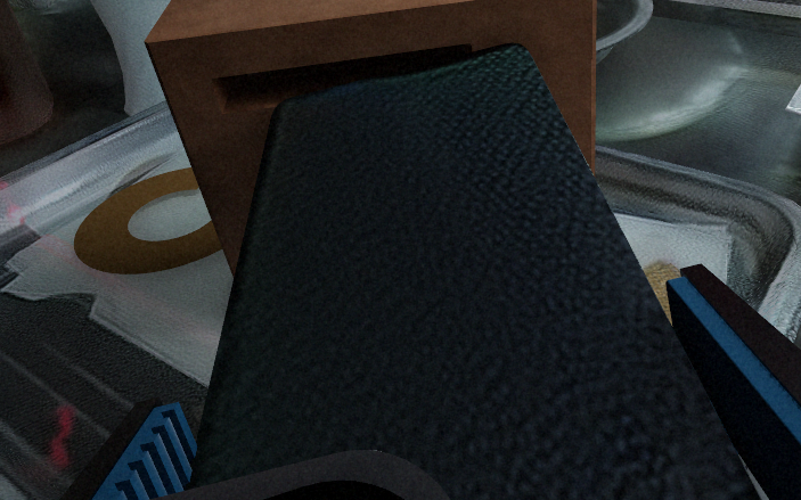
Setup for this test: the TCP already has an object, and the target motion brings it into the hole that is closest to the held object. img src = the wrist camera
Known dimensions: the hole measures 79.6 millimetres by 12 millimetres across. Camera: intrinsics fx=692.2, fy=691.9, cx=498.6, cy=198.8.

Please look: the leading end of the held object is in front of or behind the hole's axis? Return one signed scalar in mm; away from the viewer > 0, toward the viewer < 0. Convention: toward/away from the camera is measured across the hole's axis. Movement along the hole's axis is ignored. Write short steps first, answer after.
Leading end at (403, 81), hole at (347, 78)
Gap along the axis ≈ 11.6 mm
Pushed straight in, it lands at (401, 66)
Its miss has a component of 8.6 px toward the viewer
Scale that way ≈ 3.0 px/mm
Offset = 8.6 / 3.0 = 2.9 mm
So: -2.9
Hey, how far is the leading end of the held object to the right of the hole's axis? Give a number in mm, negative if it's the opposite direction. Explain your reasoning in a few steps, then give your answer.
Leading end at (403, 81), hole at (347, 78)
Gap along the axis ≈ 11.6 mm
Pushed straight in, it lands at (401, 66)
Its miss has a component of 54.7 px to the right
Scale that way ≈ 3.24 px/mm
Offset = 54.7 / 3.24 = 16.9 mm
So: +16.9
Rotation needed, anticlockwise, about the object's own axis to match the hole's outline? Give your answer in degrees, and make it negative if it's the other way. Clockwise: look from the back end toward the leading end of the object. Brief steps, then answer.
Across its leading end, its midline runs from (288, 110) to (518, 53)
Matched to the hole, that would run from (284, 97) to (519, 66)
So it's rolled about 7° anticlockwise
So: -7
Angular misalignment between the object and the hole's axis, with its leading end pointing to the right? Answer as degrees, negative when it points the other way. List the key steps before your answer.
Leading end at (403, 81)
50 mm back along its center line: (413, 173)
If it were straight, that would be at (418, 166)
The difference has a component of 4.8 px to the left
At about 4.17 px/mm, that's 4.8 / 4.17 = 1.2 mm
Its back end leans asin(1.2 / 50) = 1° that way, so its leading end points to the right
So: +1
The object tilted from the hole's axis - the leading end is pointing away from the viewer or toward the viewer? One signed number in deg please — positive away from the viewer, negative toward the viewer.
-2
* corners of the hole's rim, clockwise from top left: (210, 78), (471, 43), (474, 78), (222, 114)
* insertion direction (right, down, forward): [-0.18, -0.55, 0.82]
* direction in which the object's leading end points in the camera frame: [-0.16, -0.58, 0.80]
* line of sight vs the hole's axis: 23°
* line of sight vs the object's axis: 26°
